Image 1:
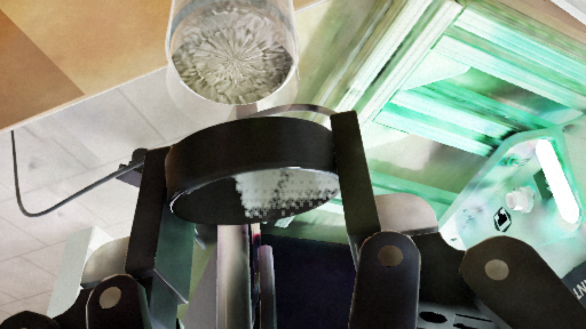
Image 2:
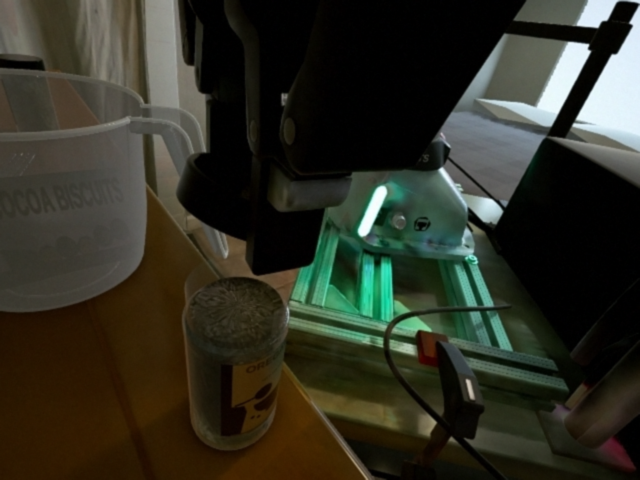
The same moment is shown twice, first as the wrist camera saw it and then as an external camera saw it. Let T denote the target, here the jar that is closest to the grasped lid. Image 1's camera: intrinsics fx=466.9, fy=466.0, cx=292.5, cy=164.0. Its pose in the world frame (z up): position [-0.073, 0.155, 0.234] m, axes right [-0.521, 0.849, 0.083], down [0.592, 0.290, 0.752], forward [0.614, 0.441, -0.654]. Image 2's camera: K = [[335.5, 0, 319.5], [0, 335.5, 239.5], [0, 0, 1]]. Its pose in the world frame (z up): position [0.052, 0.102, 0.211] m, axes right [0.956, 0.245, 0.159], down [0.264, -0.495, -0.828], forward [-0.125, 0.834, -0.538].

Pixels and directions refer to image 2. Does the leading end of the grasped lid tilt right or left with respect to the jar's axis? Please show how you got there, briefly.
Leading end at x=241, y=212
10 mm back along its center line: x=251, y=187
If it were straight, that would be at x=242, y=186
The difference has a component of 9.3 px right
At about 2.97 px/mm, that's 9.3 / 2.97 = 3.1 mm
Its tail end leans asin(3.1 / 10) = 18° that way, so its leading end points left
=> Left
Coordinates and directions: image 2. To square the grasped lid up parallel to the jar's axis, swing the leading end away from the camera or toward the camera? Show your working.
If it were straight, the grasped lid would be seen about 61° from end-on
It's seen about 69° from end-on
Its tail end leans 69 - 61 = 8° away from the camera, so its leading end points toward the camera
=> Away
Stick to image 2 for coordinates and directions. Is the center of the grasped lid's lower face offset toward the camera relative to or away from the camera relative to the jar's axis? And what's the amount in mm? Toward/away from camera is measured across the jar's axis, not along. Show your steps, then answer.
Image 2: leading end at x=241, y=212, jar at x=238, y=305
Image 1: leading end at x=252, y=156, jar at x=233, y=61
Let g be the gap along the axis, d the offset away from image 2's camera, and s the offset to the right in image 2
s ≈ -0.2 mm
In image 2 it looks 33.0 mm out along the axis: 0.71 g + 0.71 d = 33.0
In image 1 it looks 4.9 mm across the axis (right is positive): 1.0 d - 0.03 s = 4.9
Solving: g = 41.6 mm, d = 4.9 mm
=> Away, 4.9 mm
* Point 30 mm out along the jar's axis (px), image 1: x=234, y=126
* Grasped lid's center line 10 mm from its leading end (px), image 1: x=257, y=192
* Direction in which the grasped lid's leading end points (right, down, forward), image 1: [-0.16, -0.92, 0.36]
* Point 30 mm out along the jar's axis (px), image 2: x=240, y=246
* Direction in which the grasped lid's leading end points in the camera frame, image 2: [-0.43, 0.84, 0.34]
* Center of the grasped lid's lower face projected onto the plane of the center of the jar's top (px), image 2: x=238, y=297
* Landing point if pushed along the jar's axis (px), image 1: x=249, y=61
